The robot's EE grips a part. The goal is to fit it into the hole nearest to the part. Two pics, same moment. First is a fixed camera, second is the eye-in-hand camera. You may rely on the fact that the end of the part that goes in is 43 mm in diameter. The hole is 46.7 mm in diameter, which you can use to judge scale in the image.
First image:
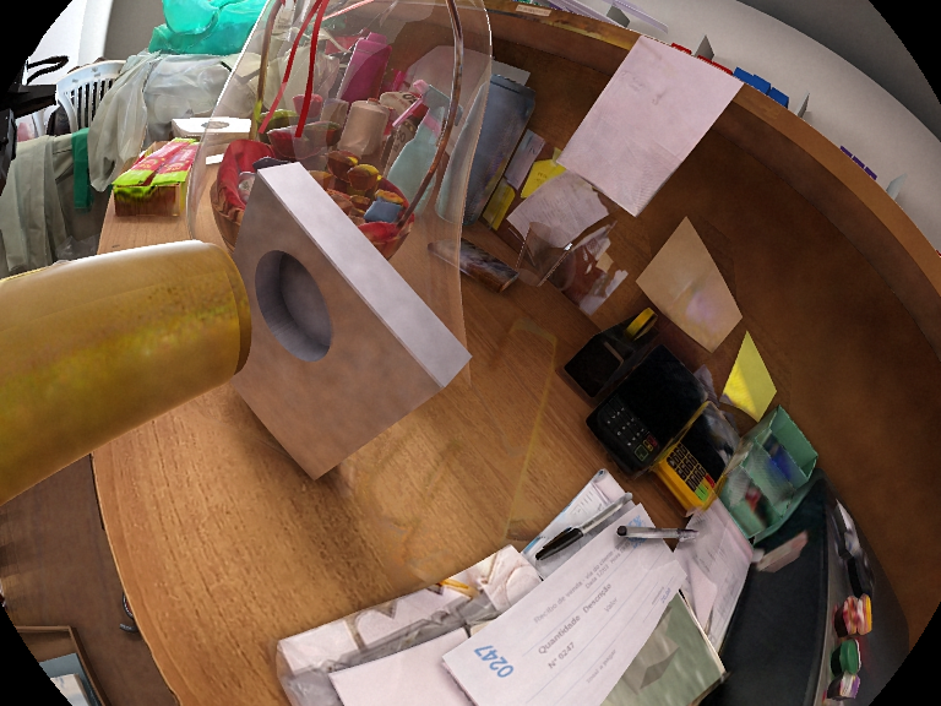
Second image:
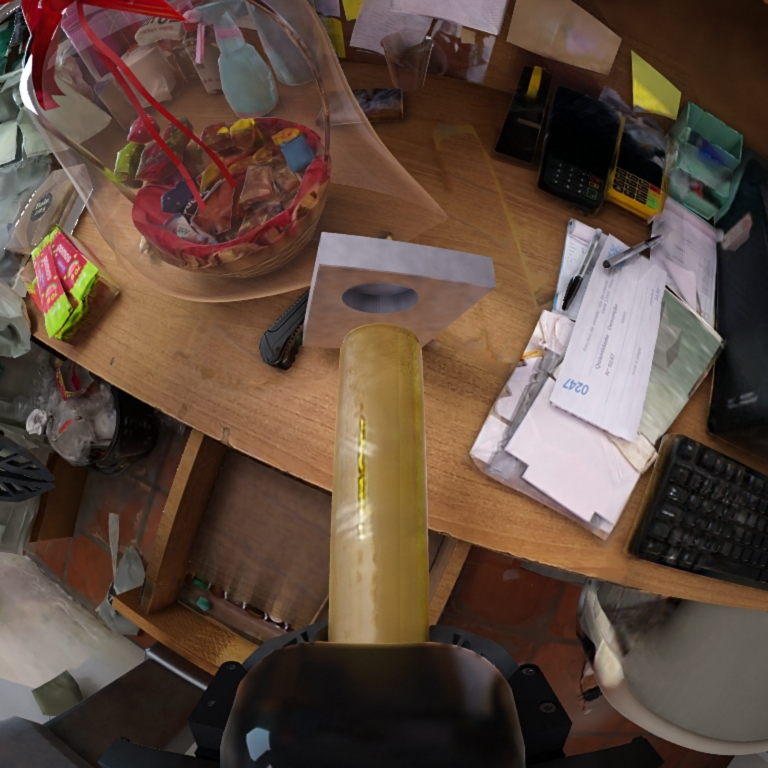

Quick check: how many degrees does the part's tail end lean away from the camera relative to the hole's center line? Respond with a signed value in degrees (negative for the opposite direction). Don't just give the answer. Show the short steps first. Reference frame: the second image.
If it were straight, the part would be seen about 73° from end-on
It's seen about 58° from end-on
Its tail end leans 73 - 58 = 15° closer to the camera, so its leading end points farther from the camera
So: -15
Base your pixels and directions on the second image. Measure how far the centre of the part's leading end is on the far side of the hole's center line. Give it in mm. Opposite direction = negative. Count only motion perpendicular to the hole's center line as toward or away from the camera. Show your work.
The second image: leading end at (381, 344), hole at (380, 299)
The first image: leading end at (212, 311), hole at (289, 308)
Let g be the gap along the axis, d the offset away from the second image's camera, and s the offset to the right in the second image
s ≈ 0.4 mm
In the second image it looks 24.3 mm out along the axis: 0.91 g + 0.41 d = 24.3
In the first image it looks -11.0 mm across the axis (down is positive): 0.59 d + 0.8 s = -11.0
Solving: g = 35.3 mm, d = -19.2 mm
So: -19.2
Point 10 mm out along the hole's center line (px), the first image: (269, 319)
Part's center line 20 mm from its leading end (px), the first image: (155, 328)
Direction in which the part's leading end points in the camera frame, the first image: [0.32, -0.29, 0.90]
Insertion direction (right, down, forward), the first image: [0.43, -0.48, 0.77]
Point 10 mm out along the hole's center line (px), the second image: (380, 314)
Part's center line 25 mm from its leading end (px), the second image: (380, 387)
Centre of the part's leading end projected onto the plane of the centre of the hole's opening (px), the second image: (381, 285)
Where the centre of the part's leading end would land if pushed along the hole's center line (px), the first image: (296, 270)
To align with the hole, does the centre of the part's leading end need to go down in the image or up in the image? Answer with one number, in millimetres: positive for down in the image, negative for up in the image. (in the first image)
11.7
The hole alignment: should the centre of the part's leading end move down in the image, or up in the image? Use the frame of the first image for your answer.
Down
